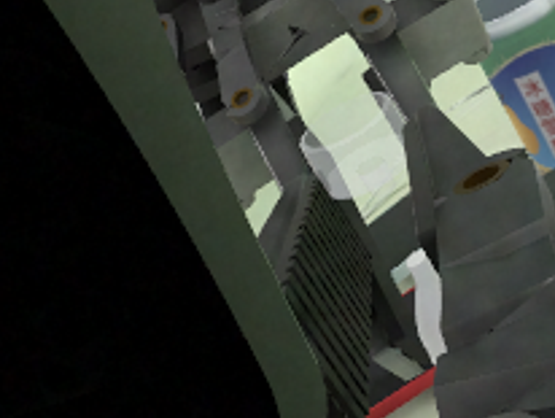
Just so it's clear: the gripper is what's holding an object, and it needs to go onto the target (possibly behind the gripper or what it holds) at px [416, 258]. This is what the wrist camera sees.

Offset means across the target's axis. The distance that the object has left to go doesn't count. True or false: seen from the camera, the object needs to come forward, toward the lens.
True
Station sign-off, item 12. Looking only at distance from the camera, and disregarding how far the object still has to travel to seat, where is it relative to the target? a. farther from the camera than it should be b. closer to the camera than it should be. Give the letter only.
a
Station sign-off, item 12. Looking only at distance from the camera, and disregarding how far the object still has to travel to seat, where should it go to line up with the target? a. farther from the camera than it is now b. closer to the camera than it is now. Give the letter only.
b
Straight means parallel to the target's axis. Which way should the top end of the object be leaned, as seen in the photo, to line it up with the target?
Left
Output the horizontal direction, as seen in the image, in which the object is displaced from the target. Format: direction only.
right
